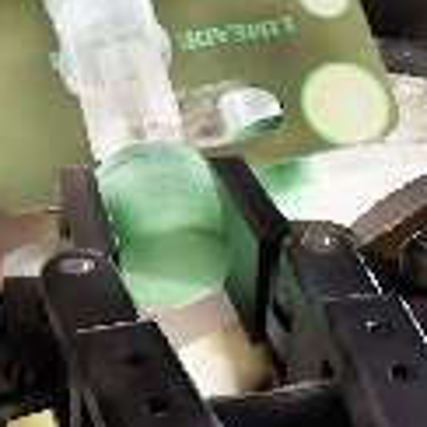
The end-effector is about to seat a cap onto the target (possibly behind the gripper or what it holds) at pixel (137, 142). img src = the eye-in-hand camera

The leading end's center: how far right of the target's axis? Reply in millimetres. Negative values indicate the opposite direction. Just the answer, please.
0
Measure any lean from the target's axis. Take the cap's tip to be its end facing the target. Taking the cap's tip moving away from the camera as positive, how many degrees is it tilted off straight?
23°
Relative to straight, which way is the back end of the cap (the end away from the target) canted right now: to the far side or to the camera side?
Camera side
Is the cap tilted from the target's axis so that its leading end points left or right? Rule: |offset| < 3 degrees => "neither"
neither
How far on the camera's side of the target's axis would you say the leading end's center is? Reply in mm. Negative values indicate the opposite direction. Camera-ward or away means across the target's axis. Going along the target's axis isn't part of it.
2
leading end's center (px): [148, 186]
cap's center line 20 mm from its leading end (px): [167, 261]
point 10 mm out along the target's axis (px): [148, 185]
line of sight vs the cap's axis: 46 degrees
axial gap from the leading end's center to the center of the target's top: 11 mm
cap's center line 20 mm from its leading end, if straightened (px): [172, 278]
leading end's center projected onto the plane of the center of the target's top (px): [136, 139]
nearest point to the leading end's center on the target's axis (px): [149, 188]
